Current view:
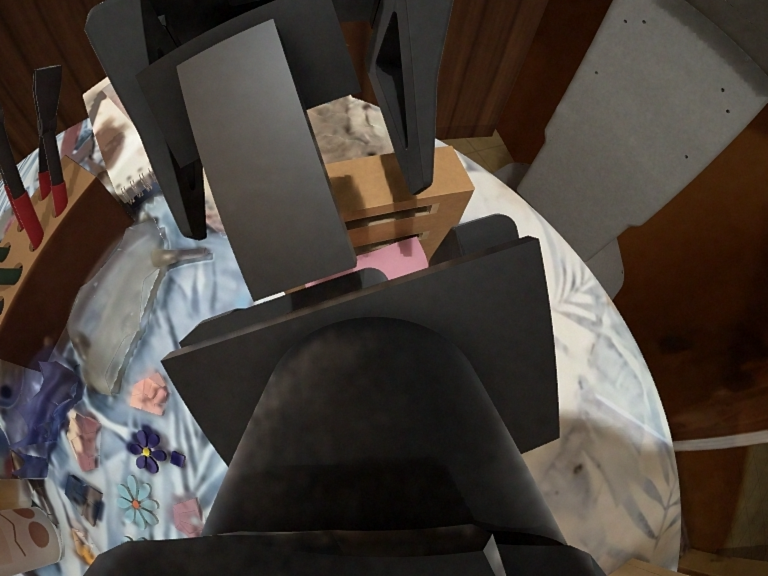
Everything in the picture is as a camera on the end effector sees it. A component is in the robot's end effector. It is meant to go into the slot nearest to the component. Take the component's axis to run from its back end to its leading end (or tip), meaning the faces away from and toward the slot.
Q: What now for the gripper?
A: Turn the component 14° clockwise, as seen from its back end. Then guide it straight in.
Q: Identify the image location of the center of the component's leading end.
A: [359, 255]
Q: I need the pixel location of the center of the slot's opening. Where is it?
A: [360, 249]
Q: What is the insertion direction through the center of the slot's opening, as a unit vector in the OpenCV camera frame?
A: [-0.28, -0.90, 0.34]
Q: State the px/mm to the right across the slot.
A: 1.8
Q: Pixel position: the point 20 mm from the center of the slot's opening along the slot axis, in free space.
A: [369, 280]
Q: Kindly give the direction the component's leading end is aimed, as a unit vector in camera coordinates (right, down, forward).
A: [-0.27, -0.90, 0.34]
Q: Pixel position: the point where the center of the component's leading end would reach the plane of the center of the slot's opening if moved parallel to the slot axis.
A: [357, 251]
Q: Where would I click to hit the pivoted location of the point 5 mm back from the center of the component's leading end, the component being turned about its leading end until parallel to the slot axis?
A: [361, 263]
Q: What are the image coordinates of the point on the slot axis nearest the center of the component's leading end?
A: [361, 253]
